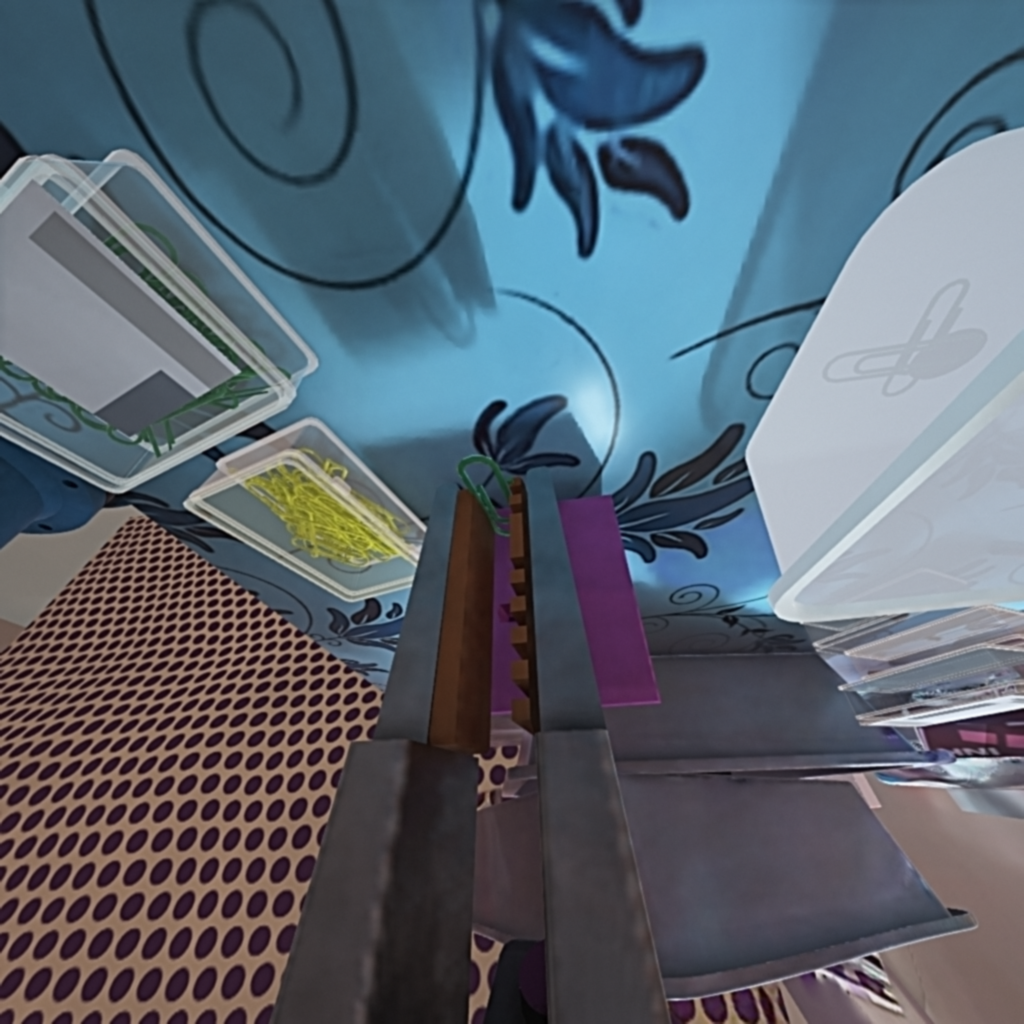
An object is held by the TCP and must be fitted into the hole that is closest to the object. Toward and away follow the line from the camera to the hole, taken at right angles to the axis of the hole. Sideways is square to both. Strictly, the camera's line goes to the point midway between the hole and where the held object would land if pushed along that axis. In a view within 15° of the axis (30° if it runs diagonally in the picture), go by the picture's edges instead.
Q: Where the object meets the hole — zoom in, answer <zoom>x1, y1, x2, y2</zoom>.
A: <zoom>480, 390, 750, 660</zoom>
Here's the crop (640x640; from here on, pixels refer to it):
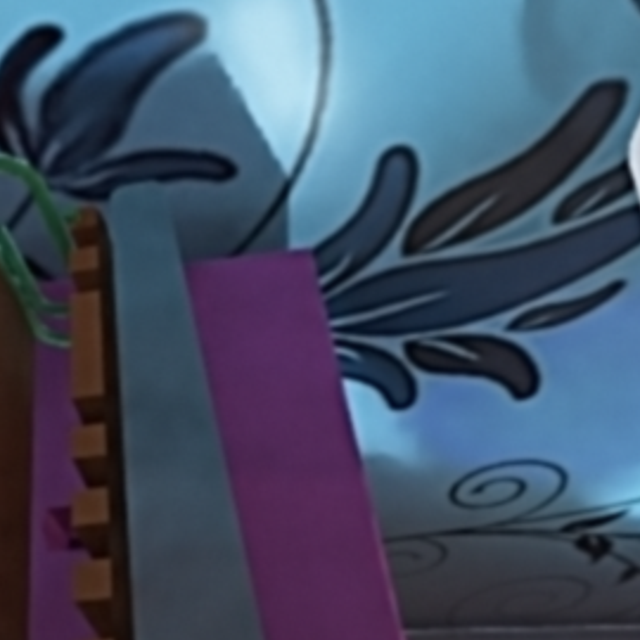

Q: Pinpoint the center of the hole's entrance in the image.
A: (91, 525)

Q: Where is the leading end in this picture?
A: (84, 341)

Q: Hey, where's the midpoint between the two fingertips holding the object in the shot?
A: (52, 276)

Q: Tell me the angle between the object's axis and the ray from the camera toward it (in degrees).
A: 27

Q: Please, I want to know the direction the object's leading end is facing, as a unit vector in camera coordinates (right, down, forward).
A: [0.21, 0.46, 0.86]

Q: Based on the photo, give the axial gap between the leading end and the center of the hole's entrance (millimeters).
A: 32.2

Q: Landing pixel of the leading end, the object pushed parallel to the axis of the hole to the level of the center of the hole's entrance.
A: (121, 447)

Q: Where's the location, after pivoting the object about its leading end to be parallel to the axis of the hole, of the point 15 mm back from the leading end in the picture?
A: (56, 261)

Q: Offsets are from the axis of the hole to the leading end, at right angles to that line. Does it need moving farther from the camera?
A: No.

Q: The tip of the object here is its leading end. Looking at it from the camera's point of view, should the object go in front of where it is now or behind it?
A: front

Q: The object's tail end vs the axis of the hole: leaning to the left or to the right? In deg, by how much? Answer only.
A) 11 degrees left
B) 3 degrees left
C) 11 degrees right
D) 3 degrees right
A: B

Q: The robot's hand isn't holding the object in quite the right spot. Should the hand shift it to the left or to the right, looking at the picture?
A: It should shift it to the left.

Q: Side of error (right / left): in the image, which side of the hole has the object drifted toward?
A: Right
